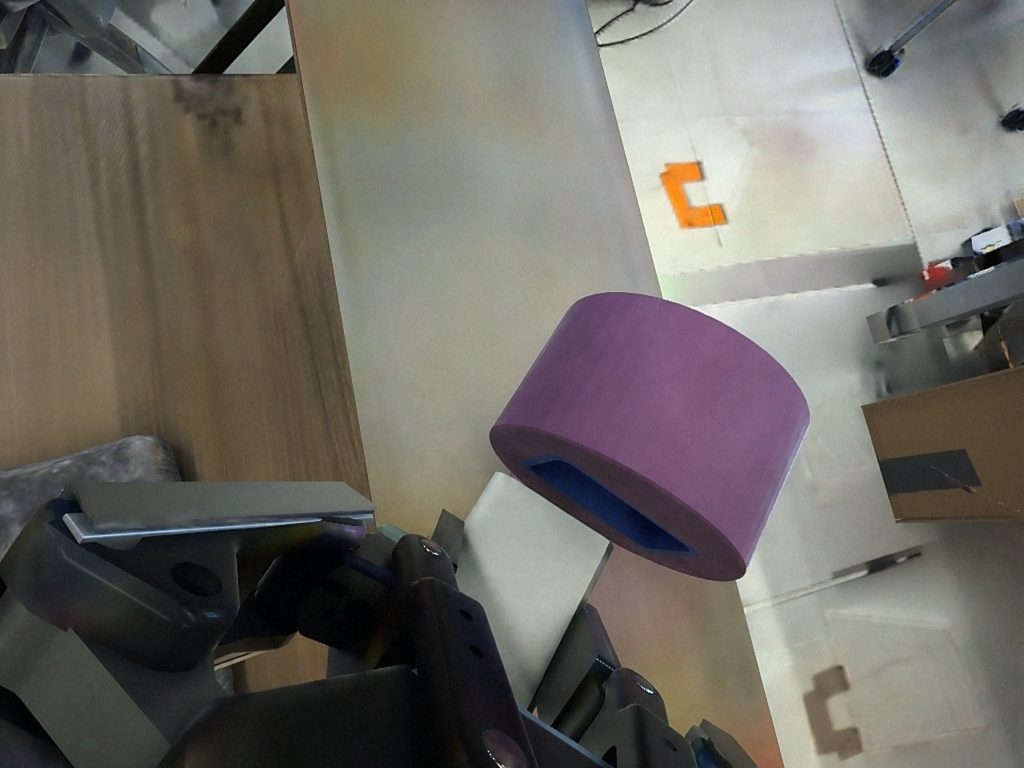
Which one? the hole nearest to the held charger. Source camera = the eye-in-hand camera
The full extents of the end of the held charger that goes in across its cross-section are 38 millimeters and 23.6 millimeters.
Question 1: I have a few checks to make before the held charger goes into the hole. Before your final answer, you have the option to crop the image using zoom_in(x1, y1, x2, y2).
zoom_in(310, 300, 660, 650)
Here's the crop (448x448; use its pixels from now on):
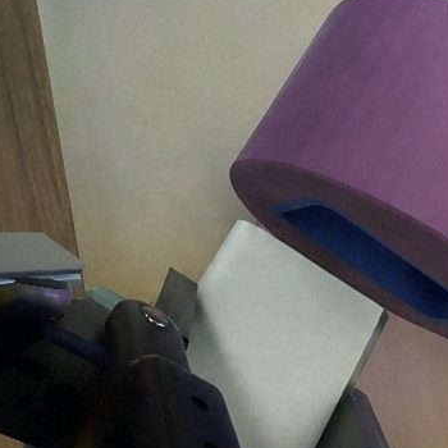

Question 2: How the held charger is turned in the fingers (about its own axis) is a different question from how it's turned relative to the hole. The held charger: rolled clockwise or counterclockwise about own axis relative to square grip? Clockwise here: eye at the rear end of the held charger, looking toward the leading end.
Counterclockwise

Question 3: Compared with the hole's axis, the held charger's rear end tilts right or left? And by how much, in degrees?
Right, 1 degree

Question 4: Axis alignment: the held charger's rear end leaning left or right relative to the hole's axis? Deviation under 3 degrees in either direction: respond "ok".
ok

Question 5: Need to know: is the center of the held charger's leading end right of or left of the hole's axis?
Left

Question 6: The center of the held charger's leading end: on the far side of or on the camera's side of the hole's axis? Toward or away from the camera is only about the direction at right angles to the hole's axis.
Far side

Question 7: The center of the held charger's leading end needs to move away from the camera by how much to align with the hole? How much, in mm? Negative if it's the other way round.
-12.8

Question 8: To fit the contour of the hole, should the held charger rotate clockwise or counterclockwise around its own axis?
Clockwise

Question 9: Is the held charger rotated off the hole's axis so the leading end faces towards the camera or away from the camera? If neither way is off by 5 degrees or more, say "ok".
ok

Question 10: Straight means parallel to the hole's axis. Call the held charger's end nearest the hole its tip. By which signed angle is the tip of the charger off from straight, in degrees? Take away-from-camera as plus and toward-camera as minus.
+3°

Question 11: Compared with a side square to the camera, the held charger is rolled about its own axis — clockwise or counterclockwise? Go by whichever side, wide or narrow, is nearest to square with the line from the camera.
Clockwise
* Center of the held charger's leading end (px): [306, 272]
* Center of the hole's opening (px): [379, 265]
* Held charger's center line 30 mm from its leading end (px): [235, 396]
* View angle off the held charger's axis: 76 degrees
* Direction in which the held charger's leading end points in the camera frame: [0.50, -0.78, 0.38]
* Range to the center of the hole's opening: 16.8 cm
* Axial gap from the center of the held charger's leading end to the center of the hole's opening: 6.4 mm
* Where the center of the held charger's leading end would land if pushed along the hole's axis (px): [320, 247]
